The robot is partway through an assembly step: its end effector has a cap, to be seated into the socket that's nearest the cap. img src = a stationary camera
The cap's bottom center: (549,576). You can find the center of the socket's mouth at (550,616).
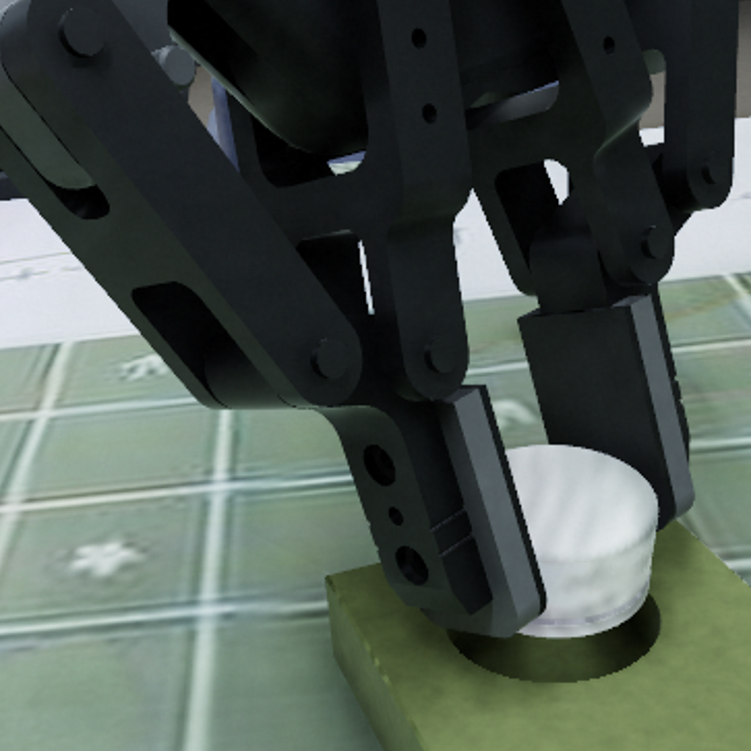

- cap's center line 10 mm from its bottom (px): (553,526)
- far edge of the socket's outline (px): (550,558)
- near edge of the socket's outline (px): (550,683)
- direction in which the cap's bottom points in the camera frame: [0.06, 0.80, 0.60]
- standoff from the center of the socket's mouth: 8.2 mm
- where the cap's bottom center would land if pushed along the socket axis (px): (549,616)
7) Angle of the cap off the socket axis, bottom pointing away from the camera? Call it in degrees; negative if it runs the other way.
3.6
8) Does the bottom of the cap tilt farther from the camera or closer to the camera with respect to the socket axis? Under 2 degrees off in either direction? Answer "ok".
farther
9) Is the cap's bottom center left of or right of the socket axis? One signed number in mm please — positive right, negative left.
-0.2
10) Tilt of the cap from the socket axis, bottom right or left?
left
